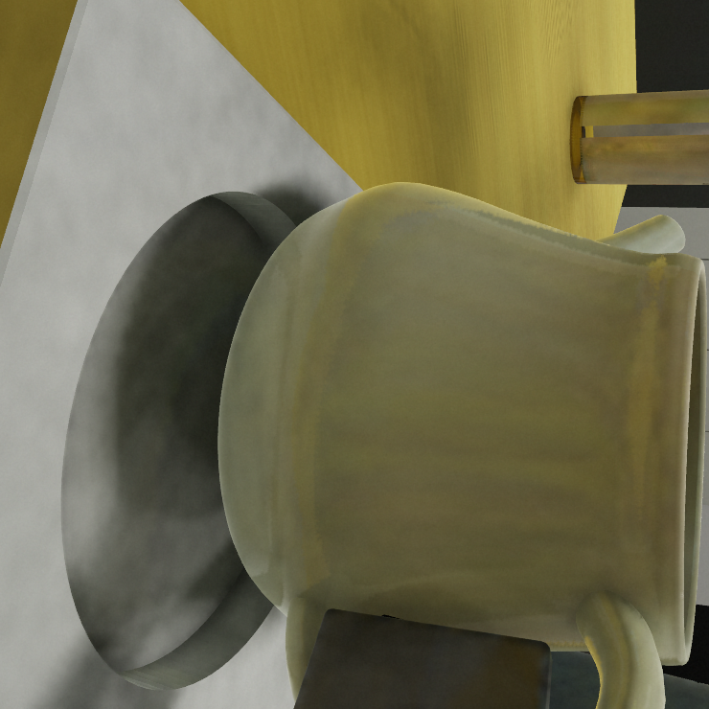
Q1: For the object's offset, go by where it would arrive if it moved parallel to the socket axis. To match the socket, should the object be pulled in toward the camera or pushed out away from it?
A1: Pulled in

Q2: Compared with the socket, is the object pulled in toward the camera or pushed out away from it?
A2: Pushed out

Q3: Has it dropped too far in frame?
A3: No

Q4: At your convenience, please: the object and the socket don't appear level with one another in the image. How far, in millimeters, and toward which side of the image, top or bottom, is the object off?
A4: Toward the top, 7.6 mm
